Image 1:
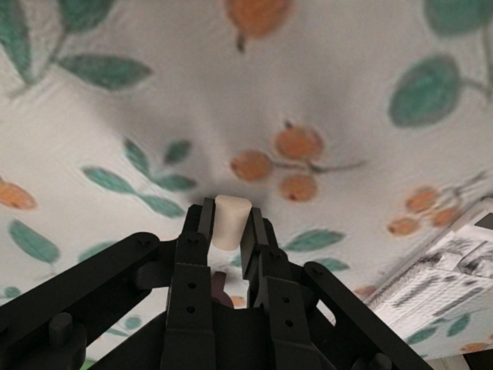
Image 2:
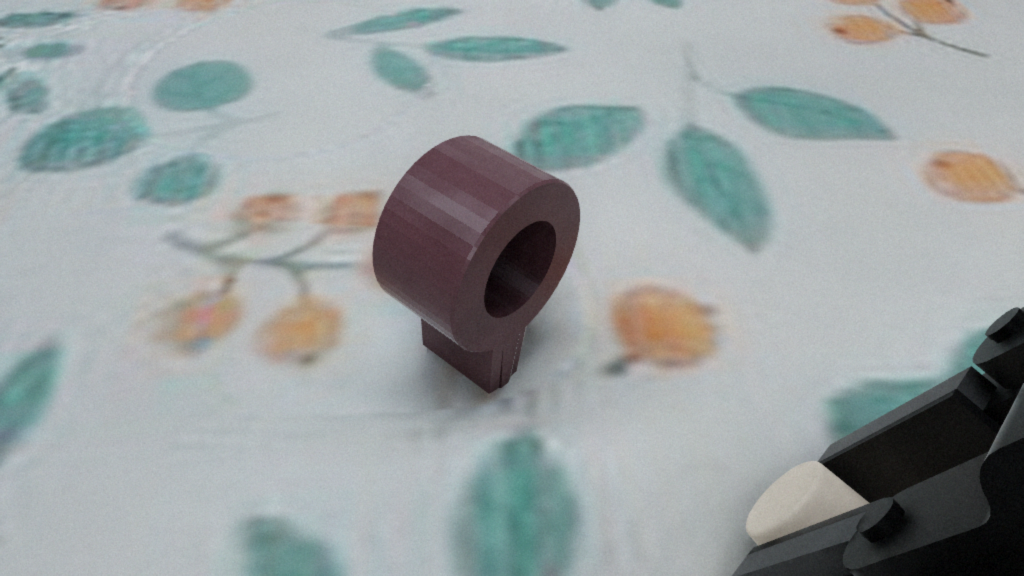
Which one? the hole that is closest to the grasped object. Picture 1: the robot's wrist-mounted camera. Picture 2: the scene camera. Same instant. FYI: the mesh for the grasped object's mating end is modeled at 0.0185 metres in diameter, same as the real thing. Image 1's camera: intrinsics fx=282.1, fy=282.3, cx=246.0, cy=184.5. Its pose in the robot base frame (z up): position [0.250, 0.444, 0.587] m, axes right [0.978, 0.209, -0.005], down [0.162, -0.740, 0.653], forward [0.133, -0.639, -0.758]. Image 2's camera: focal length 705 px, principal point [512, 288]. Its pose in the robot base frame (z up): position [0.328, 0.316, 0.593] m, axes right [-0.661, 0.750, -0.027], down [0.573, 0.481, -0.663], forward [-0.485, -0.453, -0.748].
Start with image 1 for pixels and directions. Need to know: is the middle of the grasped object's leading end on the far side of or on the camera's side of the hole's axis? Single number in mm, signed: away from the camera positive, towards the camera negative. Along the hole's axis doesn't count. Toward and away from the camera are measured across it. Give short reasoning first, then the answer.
Image 1: leading end at [225, 243], hole at [209, 310]
Image 2: leading end at [781, 495], hole at [521, 270]
Let g be the gap along the axis, d the offset away from image 1's camera, and s the offset to the right in image 1
s ≈ -1.1 mm
In image 1 it looks 35.6 mm out along the axis: 0.43 g + 0.9 d + 0.01 s = 35.6
In image 2 it looks 53.4 mm out along the axis: 0.89 g + 0.33 d - 0.31 s = 53.4
Solving: g = 54.6 mm, d = 13.5 mm
Answer: 13.5
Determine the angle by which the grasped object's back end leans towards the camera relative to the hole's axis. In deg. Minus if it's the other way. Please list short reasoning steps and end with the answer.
If it were straight, the grasped object would be seen about 38° from end-on
It's seen about 60° from end-on
Its back end leans 60 - 38 = 22° away from the camera, so its leading end points towards the camera
Answer: -22
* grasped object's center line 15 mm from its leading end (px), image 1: [229, 220]
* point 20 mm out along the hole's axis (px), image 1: [213, 295]
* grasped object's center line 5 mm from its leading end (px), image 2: [805, 519]
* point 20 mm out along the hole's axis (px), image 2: [612, 326]
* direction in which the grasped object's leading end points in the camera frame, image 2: [-0.70, -0.70, 0.14]
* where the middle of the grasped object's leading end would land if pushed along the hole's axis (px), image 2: [519, 321]
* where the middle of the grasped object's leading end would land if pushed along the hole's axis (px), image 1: [212, 291]
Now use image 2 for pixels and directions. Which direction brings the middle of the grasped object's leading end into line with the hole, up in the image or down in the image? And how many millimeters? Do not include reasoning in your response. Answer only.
8.2 mm up
